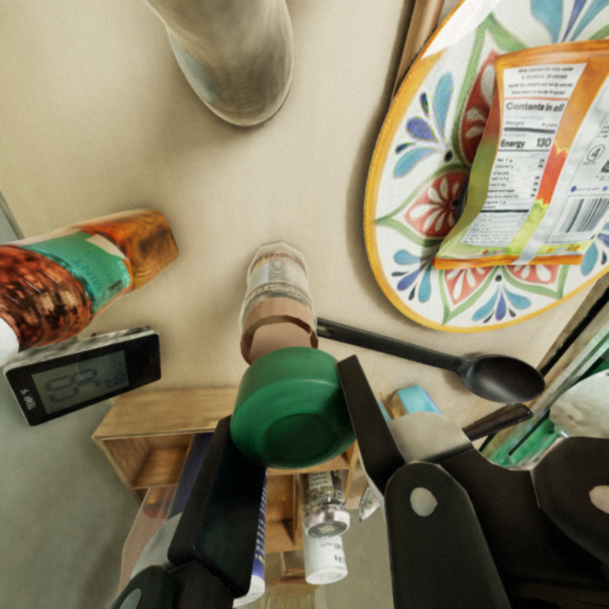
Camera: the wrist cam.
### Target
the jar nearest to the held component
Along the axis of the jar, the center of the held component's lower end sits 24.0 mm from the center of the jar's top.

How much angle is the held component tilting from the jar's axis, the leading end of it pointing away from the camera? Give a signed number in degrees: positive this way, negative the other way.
4
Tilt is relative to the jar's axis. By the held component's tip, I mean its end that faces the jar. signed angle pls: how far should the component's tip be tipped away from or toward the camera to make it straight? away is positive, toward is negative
-4°
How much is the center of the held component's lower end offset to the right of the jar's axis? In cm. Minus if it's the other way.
0.50
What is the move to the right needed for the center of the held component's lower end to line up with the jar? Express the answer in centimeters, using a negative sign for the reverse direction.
-0.50
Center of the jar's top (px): (280, 349)
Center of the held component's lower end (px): (295, 390)
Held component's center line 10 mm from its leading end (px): (297, 413)
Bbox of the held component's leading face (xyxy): [238, 345, 348, 427]
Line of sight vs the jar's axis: 40 degrees
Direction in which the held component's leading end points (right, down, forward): [-0.11, -0.44, 0.89]
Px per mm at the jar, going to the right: 2.2
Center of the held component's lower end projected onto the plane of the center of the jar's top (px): (291, 348)
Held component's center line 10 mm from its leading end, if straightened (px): (297, 415)
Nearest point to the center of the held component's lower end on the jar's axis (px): (281, 392)
